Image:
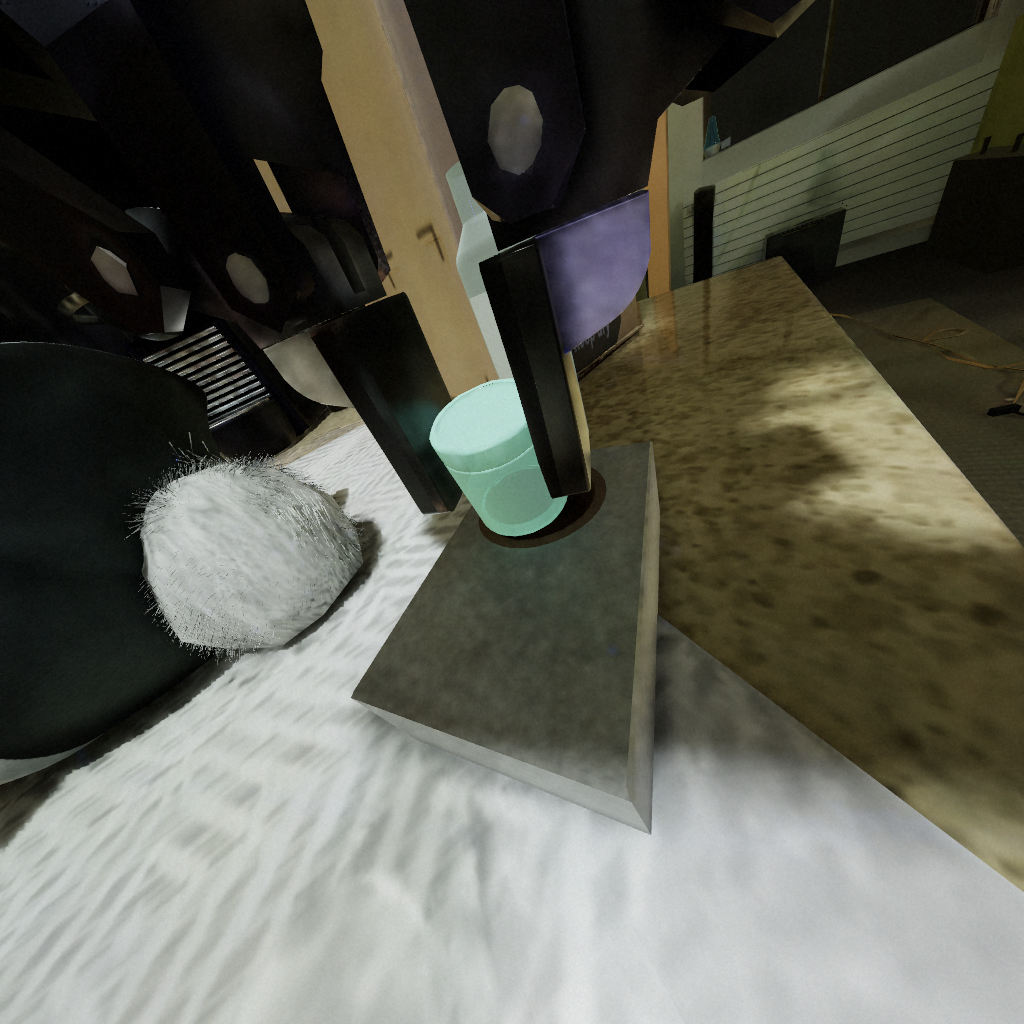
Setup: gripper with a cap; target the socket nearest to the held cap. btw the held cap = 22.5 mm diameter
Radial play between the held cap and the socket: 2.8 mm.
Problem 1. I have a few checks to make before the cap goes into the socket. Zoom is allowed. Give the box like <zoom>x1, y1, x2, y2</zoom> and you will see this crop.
<zoom>400, 370, 650, 620</zoom>
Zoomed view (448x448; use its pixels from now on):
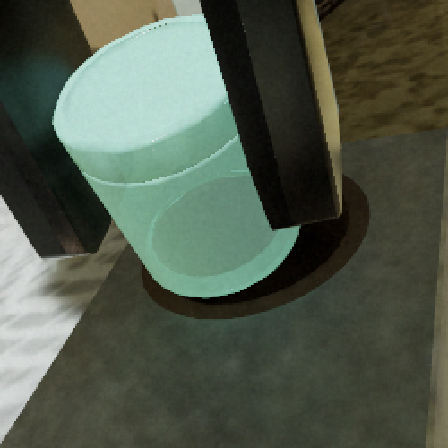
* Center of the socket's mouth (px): x=249, y=232
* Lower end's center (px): x=220, y=230
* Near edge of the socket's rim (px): x=276, y=292
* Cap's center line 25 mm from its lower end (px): x=148, y=79
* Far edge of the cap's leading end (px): x=200, y=180
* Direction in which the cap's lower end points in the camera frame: [0.33, 0.60, 0.73]
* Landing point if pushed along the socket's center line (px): x=226, y=246
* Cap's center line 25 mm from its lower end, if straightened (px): x=146, y=59
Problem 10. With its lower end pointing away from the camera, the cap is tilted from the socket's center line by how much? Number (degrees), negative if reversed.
12.2
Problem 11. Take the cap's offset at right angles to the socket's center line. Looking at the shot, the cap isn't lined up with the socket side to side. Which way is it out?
Left
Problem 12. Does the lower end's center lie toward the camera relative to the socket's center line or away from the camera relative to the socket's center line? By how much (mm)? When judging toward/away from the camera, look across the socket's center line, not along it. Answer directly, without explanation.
Toward, 1.2 mm
